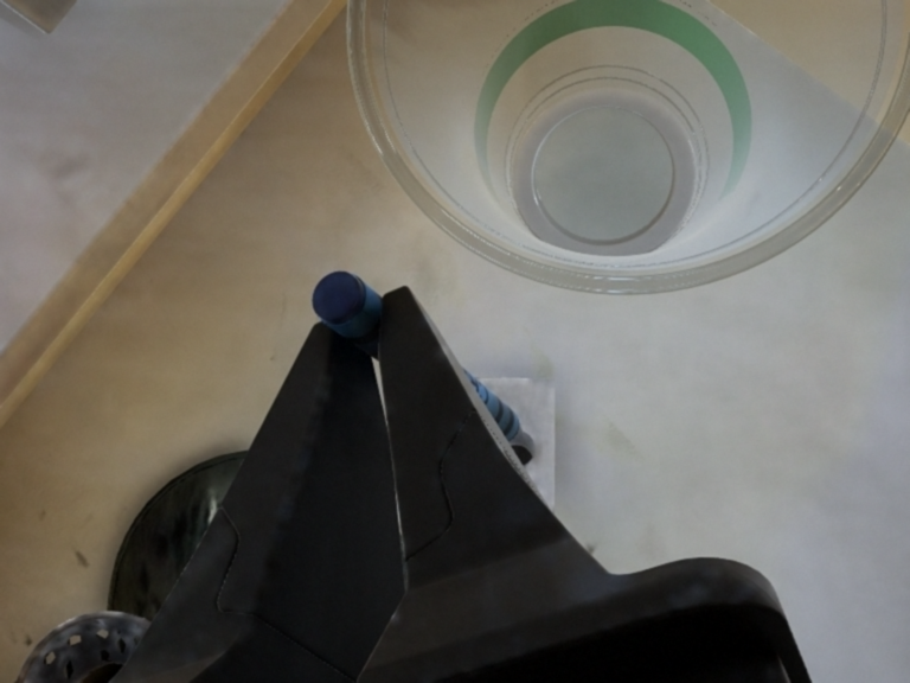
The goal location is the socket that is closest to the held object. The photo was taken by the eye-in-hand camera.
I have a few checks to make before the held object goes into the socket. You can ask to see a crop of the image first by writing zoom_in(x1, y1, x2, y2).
zoom_in(470, 390, 590, 510)
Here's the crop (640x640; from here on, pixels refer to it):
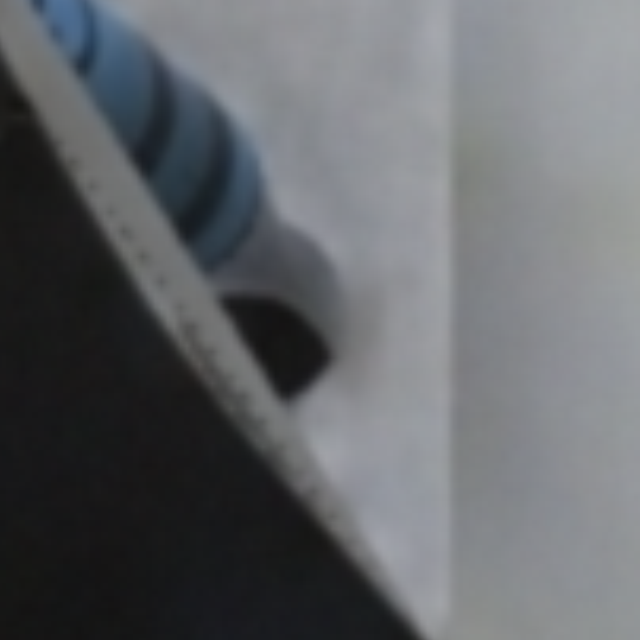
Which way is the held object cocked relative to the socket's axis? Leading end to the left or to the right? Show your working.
Leading end at (253, 254)
10 mm back along its center line: (180, 197)
If it were straight, that would be at (256, 186)
The difference has a component of 76.3 px to the left
At about 25.27 px/mm, that's 76.3 / 25.27 = 3.0 mm
Its rear end leans asin(3.0 / 10) = 17° that way, so its leading end points to the right
Answer: Right
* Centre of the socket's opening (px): (244, 310)
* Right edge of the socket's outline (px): (345, 308)
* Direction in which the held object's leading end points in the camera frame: [0.36, 0.32, 0.88]
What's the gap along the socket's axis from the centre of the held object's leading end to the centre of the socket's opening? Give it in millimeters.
Hard to tell when looking along the axis: roughly 0 to 15 mm. A side view would settle it.
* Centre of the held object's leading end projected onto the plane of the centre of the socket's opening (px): (251, 314)
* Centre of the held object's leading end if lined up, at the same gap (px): (246, 250)
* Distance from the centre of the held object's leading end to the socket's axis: 0.4 mm
